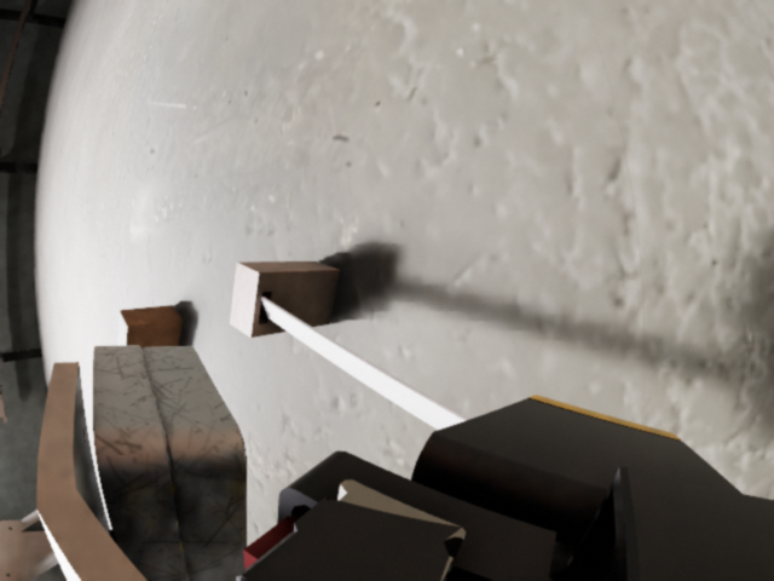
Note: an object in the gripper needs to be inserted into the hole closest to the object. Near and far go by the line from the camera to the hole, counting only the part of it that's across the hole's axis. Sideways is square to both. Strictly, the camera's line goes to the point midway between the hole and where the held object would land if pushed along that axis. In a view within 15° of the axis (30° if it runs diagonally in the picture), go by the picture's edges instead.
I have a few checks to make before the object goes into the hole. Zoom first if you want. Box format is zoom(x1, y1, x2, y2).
zoom(210, 260, 340, 390)
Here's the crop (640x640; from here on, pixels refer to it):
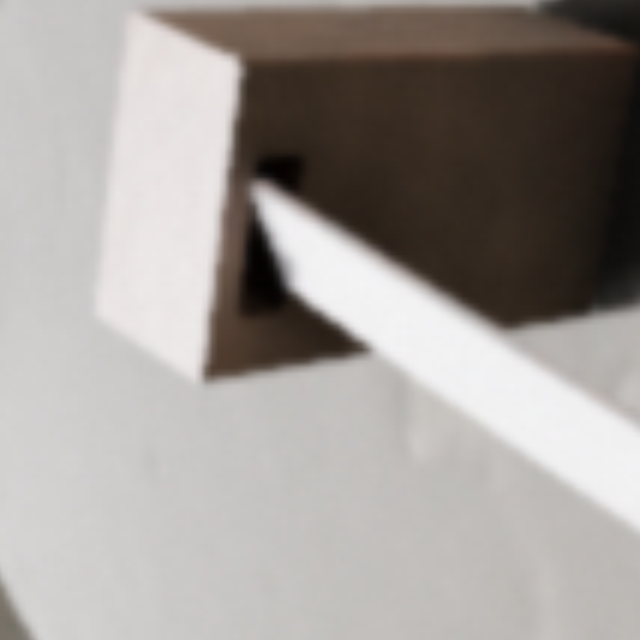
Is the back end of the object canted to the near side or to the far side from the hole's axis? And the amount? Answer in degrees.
Near side, 10°
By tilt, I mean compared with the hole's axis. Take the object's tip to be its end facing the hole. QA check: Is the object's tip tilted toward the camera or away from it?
The tip is tilted 10° away from the camera.
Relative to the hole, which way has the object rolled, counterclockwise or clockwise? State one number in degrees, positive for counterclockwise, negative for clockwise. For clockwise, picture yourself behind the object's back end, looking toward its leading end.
28
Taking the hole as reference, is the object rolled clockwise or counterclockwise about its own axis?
Counterclockwise
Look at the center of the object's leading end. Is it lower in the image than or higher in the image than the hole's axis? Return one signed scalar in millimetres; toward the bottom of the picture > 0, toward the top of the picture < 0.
-1
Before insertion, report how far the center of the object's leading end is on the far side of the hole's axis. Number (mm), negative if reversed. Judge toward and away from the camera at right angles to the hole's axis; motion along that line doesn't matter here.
0
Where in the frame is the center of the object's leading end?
[275, 233]
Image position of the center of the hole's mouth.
[270, 237]
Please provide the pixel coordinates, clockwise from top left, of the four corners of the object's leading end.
[248, 184], [262, 177], [301, 281], [287, 288]
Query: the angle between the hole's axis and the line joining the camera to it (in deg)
42°
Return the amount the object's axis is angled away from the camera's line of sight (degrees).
33°
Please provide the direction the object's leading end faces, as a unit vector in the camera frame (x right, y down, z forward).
[-0.68, -0.27, 0.68]
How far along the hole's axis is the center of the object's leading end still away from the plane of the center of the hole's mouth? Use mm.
1 mm
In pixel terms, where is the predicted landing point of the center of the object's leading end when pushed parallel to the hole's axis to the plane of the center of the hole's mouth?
[270, 231]
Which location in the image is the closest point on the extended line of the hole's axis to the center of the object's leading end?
[274, 239]
